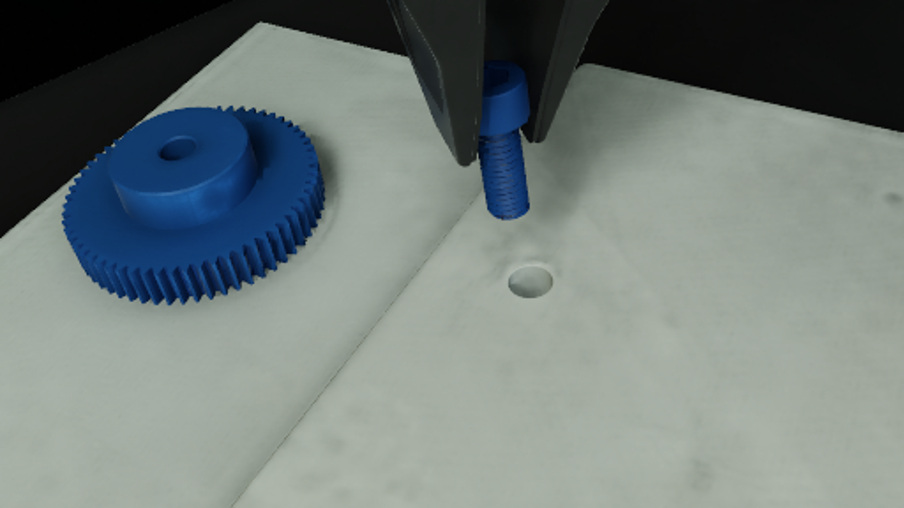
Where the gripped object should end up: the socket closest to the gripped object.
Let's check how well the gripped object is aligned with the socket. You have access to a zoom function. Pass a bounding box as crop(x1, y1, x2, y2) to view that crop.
crop(400, 50, 710, 360)
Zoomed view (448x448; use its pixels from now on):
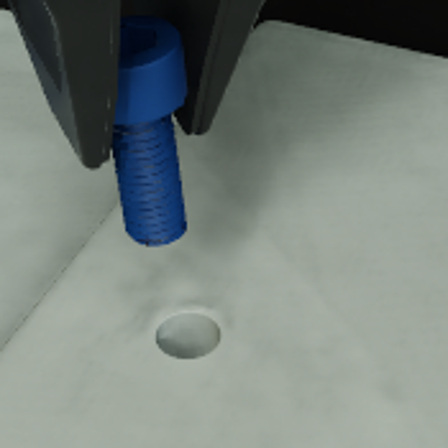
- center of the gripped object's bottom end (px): [156, 228]
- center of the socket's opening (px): [188, 334]
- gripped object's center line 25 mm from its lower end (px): [131, 65]
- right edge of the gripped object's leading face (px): [187, 224]
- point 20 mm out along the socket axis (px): [180, 228]
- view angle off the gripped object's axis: 53°
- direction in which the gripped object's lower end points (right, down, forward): [0.15, 0.76, 0.63]
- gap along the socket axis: 18.6 mm
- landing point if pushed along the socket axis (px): [164, 325]
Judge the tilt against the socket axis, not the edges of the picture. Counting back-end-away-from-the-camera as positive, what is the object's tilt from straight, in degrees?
4 degrees
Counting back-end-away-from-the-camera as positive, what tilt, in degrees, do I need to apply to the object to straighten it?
-4 degrees
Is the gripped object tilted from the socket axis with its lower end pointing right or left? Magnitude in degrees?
right, 3°
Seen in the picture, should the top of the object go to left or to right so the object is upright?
right
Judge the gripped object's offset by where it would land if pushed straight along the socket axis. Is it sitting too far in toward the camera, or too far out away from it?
Too far out away from it
